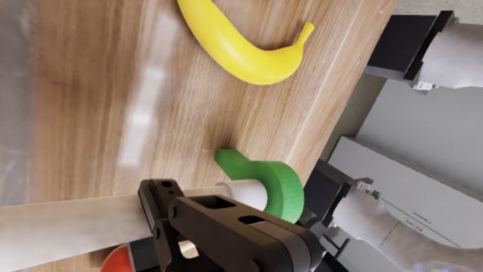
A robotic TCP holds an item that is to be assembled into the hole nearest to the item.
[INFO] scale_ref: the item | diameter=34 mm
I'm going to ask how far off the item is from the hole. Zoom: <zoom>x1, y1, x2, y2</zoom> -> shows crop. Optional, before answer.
<zoom>200, 150, 300, 250</zoom>
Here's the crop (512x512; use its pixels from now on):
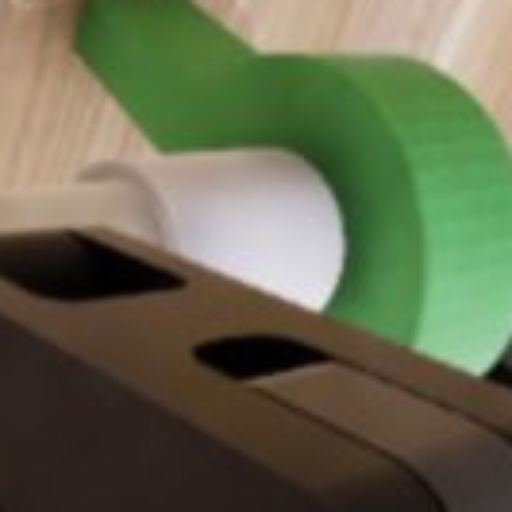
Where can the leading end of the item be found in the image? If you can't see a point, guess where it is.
(275, 234)
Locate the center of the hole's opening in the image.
(281, 236)
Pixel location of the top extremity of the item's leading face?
(261, 148)
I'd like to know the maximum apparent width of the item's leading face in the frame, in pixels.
178 px
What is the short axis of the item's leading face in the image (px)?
129 px
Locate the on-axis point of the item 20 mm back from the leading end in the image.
(206, 246)
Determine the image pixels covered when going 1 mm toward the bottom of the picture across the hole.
5.1
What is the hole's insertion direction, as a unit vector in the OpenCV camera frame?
[0.75, 0.08, 0.65]
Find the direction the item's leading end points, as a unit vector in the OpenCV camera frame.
[0.68, 0.10, 0.72]
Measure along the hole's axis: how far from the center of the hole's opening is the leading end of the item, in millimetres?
6 mm
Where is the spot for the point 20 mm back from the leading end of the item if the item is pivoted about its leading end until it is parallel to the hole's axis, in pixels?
(199, 246)
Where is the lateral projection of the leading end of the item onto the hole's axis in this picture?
(260, 239)
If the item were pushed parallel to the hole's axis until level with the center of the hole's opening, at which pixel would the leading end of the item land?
(296, 231)
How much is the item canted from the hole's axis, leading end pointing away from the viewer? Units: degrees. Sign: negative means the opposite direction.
6
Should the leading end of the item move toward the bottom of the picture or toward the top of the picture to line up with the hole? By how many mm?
0 mm
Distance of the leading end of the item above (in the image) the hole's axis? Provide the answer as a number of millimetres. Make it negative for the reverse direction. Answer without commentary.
0
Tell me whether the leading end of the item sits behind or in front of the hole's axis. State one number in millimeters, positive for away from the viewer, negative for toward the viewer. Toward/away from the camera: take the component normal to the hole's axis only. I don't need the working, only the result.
-5
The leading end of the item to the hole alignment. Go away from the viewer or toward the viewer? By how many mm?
away, 5 mm
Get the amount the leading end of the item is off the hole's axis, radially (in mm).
5 mm
